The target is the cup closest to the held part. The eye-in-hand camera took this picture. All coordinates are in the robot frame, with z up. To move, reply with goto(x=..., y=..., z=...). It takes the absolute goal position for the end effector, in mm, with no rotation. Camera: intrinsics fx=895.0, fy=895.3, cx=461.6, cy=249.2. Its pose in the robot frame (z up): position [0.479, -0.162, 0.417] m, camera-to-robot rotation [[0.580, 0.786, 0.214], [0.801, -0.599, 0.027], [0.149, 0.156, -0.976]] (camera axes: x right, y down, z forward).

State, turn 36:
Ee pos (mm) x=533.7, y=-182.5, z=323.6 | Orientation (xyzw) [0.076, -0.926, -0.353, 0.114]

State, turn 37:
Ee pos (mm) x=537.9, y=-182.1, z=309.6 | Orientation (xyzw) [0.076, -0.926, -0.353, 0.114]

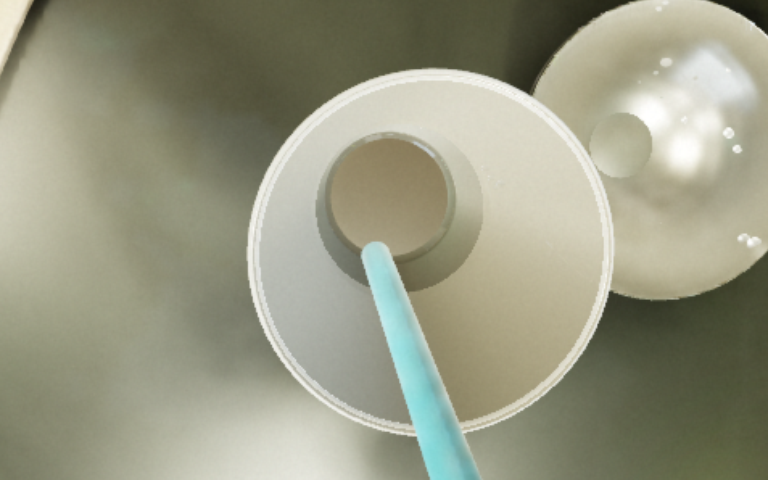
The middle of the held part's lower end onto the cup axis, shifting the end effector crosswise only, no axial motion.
goto(x=549.3, y=-170.2, z=309.6)

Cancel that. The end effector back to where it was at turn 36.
goto(x=533.7, y=-182.5, z=323.6)
